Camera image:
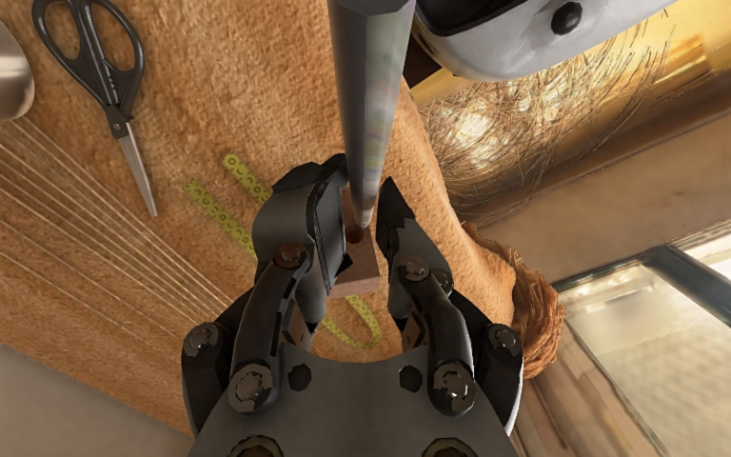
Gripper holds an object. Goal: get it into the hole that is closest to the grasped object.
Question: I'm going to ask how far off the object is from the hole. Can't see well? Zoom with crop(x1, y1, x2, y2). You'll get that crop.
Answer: crop(310, 160, 410, 260)
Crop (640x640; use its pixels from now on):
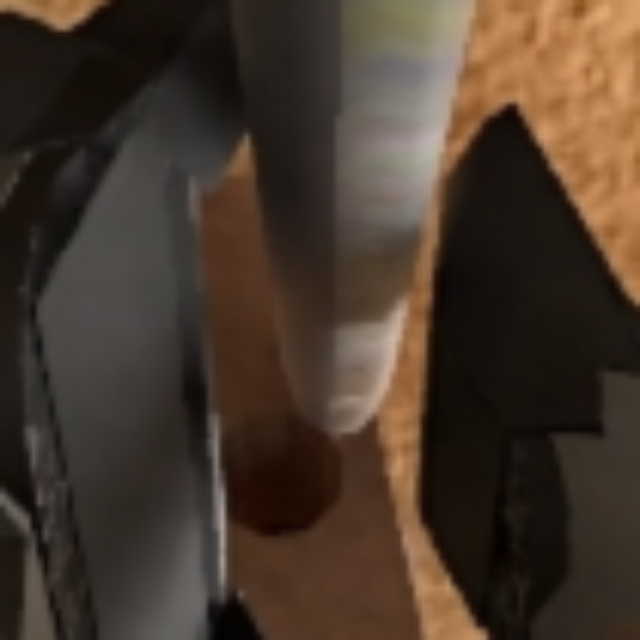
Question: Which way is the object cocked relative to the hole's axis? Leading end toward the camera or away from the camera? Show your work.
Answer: If it were straight, the object would be seen about 27° from end-on
It's seen about 9° from end-on
Its rear end leans 27 - 9 = 18° toward the camera, so its leading end points away from the camera
Final answer: away
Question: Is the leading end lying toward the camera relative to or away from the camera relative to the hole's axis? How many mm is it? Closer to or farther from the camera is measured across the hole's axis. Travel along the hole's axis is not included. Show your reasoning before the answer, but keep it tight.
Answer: Leading end at (337, 393), hole at (275, 472)
Gap along the axis ≈ 3.8 mm
Pushed straight in, it lands at (337, 408)
Its miss has a component of 61.7 px away from the camera
Scale that way ≈ 7.52 px/mm
Offset = 61.7 / 7.52 = 8.2 mm
Final answer: away, 8.2 mm
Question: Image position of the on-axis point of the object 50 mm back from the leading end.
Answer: (340, 306)
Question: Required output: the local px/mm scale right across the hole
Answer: 8.4
